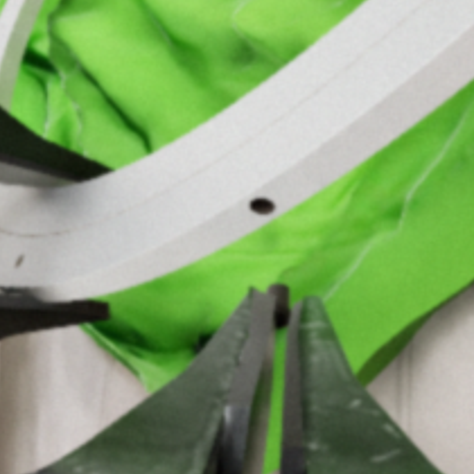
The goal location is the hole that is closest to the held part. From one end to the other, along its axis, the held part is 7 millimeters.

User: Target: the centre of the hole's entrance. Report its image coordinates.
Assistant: (262, 206)
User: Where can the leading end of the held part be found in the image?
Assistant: (278, 291)
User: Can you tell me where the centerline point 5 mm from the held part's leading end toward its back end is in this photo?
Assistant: (277, 312)
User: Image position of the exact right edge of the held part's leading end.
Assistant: (290, 292)
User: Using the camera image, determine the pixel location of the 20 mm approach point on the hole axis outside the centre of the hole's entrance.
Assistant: (250, 303)
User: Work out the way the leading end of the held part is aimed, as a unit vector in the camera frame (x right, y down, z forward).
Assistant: [-0.02, -0.63, 0.77]
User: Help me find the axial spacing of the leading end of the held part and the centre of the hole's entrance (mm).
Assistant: 9.1
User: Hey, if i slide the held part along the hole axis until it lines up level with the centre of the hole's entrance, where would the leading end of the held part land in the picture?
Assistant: (282, 250)
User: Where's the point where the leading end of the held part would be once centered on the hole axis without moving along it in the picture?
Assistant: (257, 248)
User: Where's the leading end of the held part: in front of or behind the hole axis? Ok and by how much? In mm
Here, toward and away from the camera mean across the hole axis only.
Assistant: 11.8 mm behind
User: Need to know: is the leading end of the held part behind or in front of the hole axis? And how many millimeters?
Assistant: 11.8 mm behind
